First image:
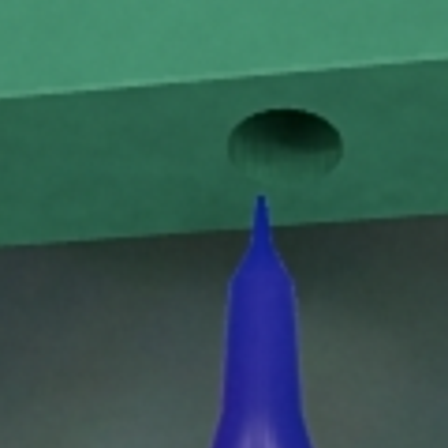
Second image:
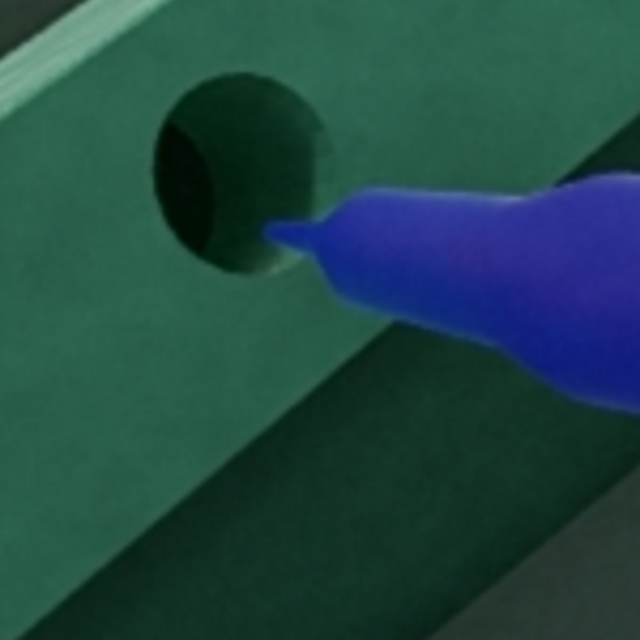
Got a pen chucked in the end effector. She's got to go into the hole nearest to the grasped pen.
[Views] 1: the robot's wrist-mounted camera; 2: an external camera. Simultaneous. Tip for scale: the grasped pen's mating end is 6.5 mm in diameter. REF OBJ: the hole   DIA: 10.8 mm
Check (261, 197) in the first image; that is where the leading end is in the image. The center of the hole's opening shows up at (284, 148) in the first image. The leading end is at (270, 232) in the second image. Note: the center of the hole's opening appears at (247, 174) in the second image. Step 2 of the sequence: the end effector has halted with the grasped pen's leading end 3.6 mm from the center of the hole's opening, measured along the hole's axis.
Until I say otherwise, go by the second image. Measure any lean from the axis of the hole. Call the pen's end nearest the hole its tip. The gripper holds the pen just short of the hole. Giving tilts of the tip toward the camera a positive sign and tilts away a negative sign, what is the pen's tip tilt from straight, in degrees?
+5°
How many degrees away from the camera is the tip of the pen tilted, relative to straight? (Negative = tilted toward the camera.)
-5°
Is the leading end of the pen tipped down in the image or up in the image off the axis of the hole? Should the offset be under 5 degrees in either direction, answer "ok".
Up
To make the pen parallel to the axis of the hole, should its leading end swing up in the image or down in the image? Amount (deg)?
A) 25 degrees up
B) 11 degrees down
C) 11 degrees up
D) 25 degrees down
B
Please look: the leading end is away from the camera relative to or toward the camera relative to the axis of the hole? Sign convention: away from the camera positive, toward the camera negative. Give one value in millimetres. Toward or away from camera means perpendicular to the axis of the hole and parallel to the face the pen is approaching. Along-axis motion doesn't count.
-1
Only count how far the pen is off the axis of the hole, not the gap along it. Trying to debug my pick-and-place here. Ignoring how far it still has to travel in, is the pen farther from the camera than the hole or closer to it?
Closer
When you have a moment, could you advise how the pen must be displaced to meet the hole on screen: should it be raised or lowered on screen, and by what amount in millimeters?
Raised, 3 mm
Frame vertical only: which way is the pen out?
Toward the bottom
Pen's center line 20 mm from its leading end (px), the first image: (261, 403)
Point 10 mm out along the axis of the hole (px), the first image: (283, 234)
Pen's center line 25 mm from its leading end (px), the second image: (581, 283)
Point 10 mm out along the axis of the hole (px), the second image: (339, 153)
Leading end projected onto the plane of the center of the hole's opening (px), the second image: (238, 237)
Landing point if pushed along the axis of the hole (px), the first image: (262, 167)
